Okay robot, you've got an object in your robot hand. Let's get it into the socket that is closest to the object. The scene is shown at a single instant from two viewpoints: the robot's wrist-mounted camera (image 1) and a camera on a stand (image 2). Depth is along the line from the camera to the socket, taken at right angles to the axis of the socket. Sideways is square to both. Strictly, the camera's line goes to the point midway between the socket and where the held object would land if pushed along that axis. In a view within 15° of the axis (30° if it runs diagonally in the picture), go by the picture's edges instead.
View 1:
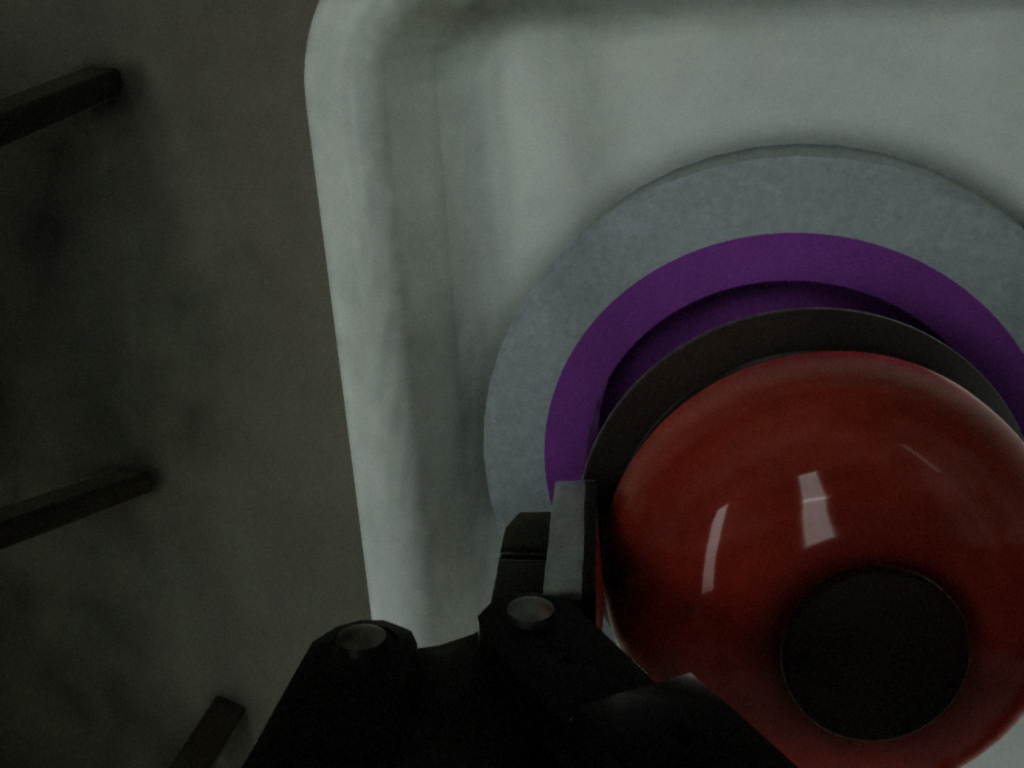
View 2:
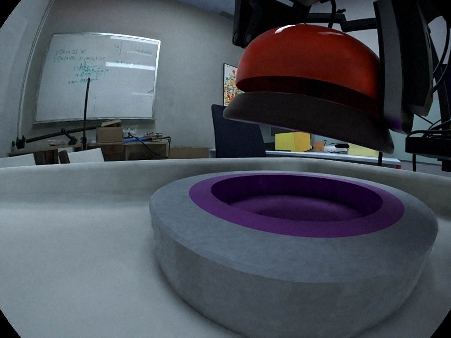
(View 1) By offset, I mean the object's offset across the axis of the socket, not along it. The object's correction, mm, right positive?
-2.5 mm

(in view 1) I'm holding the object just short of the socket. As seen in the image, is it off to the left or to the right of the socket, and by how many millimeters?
To the right, 2.5 mm

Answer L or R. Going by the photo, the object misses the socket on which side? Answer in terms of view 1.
R

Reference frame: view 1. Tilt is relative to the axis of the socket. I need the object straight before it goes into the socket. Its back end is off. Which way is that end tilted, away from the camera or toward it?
Toward the camera.

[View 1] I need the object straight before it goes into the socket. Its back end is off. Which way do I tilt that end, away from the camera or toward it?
Away from the camera.

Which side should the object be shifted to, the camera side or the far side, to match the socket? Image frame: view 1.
The far side, 2.3 mm.

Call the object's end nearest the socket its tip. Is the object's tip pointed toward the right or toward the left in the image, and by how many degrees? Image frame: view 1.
Toward the left, 11°
